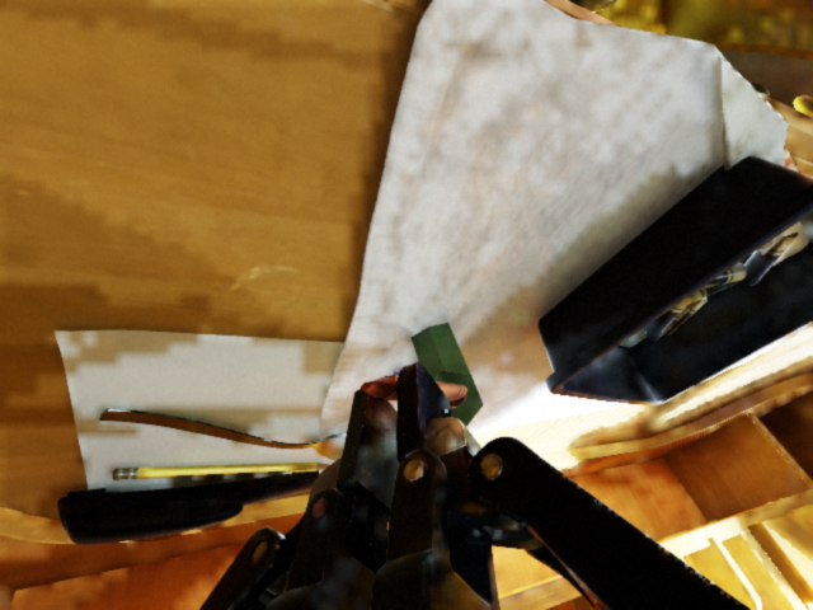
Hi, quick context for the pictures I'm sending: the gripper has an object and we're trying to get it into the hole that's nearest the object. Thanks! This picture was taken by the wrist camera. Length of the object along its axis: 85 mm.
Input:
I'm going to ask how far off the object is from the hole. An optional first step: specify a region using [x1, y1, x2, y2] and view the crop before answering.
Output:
[390, 330, 520, 460]
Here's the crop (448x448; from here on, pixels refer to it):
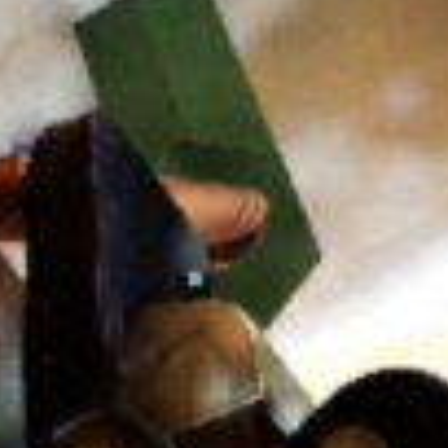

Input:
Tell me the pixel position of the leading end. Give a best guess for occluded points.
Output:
(230, 216)

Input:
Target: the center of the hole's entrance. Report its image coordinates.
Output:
(215, 238)

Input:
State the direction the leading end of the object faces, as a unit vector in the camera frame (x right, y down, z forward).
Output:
[0.43, 0.22, 0.87]

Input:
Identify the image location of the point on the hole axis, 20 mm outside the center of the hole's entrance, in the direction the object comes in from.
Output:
(206, 240)

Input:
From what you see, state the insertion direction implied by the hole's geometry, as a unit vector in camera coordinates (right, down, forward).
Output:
[0.17, 0.22, 0.96]

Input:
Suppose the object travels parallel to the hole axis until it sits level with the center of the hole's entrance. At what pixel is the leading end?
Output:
(231, 216)

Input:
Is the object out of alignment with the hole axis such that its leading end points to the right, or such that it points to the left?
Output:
right

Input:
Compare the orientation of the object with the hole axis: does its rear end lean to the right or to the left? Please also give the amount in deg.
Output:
left, 16 deg

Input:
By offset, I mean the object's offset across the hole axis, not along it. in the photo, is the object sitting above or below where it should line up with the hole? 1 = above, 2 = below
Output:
1
